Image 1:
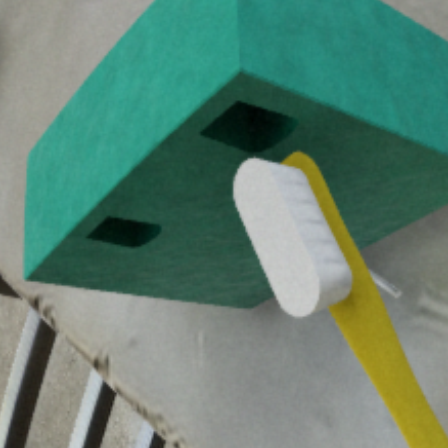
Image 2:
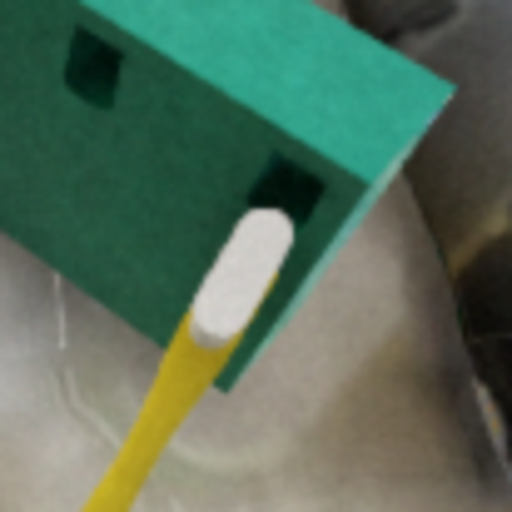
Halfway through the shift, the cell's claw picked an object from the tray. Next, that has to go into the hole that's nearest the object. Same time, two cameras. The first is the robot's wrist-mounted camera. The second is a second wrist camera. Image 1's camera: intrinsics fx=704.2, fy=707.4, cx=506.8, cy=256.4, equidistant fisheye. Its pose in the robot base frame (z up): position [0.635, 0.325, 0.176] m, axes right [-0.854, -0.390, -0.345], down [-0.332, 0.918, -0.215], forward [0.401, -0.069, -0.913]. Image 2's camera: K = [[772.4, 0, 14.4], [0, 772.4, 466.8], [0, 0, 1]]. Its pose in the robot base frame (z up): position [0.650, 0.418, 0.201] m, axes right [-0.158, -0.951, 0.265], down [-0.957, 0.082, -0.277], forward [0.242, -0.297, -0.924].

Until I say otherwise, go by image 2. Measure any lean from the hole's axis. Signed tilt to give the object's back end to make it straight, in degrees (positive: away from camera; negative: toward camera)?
-11.7°
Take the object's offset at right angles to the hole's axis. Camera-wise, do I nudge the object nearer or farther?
nearer
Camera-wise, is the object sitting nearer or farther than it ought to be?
farther
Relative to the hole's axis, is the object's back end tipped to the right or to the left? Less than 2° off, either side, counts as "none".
Right
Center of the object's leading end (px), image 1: (268, 161)
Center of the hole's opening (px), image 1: (251, 129)
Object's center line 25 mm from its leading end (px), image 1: (323, 281)
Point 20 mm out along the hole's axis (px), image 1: (261, 226)
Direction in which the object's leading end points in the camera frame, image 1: [-0.48, -0.86, 0.17]
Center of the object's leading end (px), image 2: (270, 227)
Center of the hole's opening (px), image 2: (283, 196)
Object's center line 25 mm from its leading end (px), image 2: (213, 325)
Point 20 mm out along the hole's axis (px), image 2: (232, 250)
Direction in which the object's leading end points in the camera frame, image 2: [0.52, -0.84, 0.19]
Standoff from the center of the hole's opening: 7.6 mm
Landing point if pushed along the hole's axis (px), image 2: (288, 207)
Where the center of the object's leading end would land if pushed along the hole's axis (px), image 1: (264, 126)
